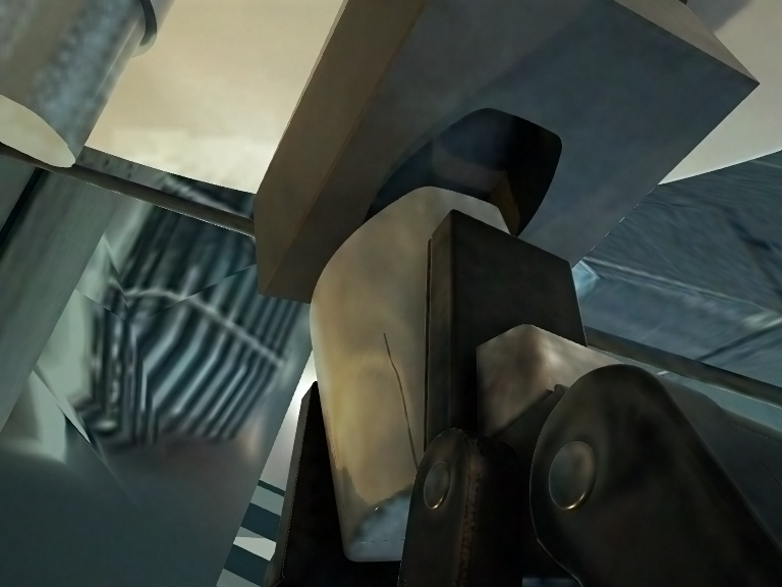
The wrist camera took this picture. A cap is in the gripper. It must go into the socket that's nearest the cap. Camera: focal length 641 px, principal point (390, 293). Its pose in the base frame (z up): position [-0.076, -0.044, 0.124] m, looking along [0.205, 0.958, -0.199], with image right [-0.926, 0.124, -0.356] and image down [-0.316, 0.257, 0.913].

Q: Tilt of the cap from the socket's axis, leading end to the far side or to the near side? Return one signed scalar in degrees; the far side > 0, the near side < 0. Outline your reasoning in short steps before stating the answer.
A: If it were straight, the cap would be seen about 51° from end-on
It's seen about 52° from end-on
Its tail end leans 52 - 51 = 1° to the far side, so its leading end points to the near side
So: -1
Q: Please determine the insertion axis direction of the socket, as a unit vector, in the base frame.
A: [0.53, 0.37, -0.76]
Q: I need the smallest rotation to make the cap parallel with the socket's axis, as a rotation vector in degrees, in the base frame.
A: [1, 0, 0]
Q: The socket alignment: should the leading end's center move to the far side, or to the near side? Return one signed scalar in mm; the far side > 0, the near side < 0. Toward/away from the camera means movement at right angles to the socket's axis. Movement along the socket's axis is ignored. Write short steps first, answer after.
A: Leading end at (399, 279), socket at (451, 216)
Gap along the axis ≈ 10.0 mm
Pushed straight in, it lands at (389, 241)
Its miss has a component of 5.6 px to the far side
Scale that way ≈ 3.5 px/mm
Offset = 5.6 / 3.5 = 1.6 mm
So: -1.6
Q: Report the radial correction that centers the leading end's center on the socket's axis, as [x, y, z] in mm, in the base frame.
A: [-10.1, -1.8, -8.0]
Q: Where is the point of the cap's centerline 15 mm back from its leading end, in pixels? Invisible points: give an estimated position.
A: (416, 345)
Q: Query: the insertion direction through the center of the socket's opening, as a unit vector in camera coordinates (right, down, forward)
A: [-0.18, -0.77, 0.62]
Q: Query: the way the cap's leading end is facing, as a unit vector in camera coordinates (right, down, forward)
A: [-0.18, -0.77, 0.61]
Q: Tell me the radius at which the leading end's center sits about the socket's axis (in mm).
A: 13.0 mm
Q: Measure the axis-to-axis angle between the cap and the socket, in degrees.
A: 1°
